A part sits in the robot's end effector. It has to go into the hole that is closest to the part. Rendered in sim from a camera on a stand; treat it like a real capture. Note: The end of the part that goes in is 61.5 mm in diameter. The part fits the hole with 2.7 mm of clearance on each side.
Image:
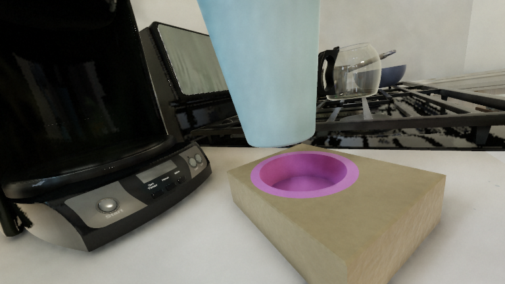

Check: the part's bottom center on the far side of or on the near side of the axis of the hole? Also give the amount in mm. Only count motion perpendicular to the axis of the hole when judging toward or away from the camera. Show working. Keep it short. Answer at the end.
Bottom at [280, 137], hole at [300, 168]
Gap along the axis ≈ 25.3 mm
Pushed straight in, it lands at [283, 165]
Its miss has a component of 4.8 px to the far side
Scale that way ≈ 0.5 px/mm
Offset = 4.8 / 0.5 = 9.6 mm
So: Far side, 9.6 mm

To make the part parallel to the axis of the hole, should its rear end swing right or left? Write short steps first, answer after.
Bottom at [280, 137]
50 mm back along its center line: [270, 74]
If it were straight, that would be at [272, 74]
The difference has a component of 1.8 px left
At about 1.33 px/mm, that's 1.8 / 1.33 = 1.4 mm
Its rear end leans asin(1.4 / 50) = 2° that way, so its bottom points right
So: Right
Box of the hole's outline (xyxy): [259, 153, 347, 191]
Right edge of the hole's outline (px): [344, 165]
